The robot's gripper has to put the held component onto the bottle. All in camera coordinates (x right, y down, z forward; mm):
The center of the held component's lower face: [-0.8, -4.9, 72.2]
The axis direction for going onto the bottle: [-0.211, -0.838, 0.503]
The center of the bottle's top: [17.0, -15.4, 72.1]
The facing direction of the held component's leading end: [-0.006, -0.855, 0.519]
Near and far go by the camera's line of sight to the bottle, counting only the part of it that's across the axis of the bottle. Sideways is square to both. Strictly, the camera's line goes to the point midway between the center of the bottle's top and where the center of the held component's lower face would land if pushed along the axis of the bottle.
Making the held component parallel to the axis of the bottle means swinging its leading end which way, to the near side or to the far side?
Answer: near side
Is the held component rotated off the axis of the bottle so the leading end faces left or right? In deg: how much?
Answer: 11.2 deg right
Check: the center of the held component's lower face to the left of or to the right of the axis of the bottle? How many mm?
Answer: 20.1 mm left
